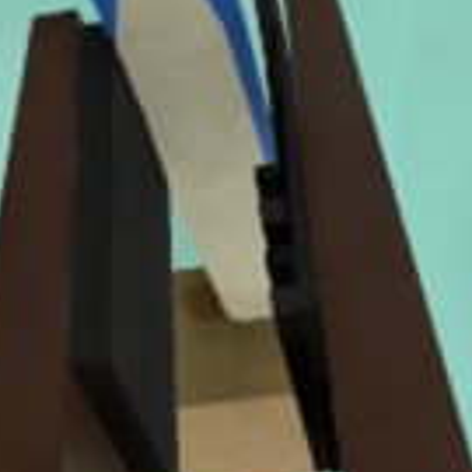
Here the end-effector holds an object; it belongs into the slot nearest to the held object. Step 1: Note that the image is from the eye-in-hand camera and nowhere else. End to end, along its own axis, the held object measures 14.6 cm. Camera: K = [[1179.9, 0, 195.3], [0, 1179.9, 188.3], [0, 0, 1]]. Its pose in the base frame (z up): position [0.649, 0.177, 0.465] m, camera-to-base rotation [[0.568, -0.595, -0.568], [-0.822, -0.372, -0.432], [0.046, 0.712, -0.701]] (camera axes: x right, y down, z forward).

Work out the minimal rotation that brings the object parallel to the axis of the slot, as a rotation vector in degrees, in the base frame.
[-2, 5, -5]

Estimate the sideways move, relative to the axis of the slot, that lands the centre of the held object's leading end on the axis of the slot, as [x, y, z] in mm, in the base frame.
[-3.7, 5.3, -3.1]

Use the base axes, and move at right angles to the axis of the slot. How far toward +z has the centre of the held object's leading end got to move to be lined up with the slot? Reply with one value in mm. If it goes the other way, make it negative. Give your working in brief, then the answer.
Move to the right ≈ -6.3 mm, along [0.66, -0.75, -0.02]
Move away from the viewer ≈ 3.3 mm, along [0.15, 0.16, -0.97]
z: -6.3 × -0.02 + 3.3 × -0.97 = -3.1 mm
=> -3.1

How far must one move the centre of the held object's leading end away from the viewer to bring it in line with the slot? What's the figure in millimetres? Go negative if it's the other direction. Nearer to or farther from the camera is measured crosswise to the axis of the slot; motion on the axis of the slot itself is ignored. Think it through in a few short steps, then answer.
Leading end at (271, 305), slot at (227, 298)
Gap along the axis ≈ 2.6 mm
Pushed straight in, it lands at (272, 313)
Its miss has a component of 20.3 px toward the viewer
Scale that way ≈ 6.14 px/mm
Offset = 20.3 / 6.14 = 3.3 mm
=> 3.3

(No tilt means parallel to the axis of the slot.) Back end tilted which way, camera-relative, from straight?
Toward the camera.

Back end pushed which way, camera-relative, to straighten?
Away from the camera.

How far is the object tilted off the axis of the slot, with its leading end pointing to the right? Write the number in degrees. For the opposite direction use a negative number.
5

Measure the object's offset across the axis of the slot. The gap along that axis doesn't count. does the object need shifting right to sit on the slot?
no

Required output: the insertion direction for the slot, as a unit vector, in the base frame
[-0.74, -0.64, -0.22]

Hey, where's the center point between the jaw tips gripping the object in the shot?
(205, 95)

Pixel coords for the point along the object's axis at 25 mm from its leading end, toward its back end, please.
(247, 237)

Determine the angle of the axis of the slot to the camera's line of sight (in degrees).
26°

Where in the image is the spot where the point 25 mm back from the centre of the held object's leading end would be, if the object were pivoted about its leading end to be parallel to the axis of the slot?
(264, 219)

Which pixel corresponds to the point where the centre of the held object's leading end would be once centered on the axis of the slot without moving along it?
(225, 290)
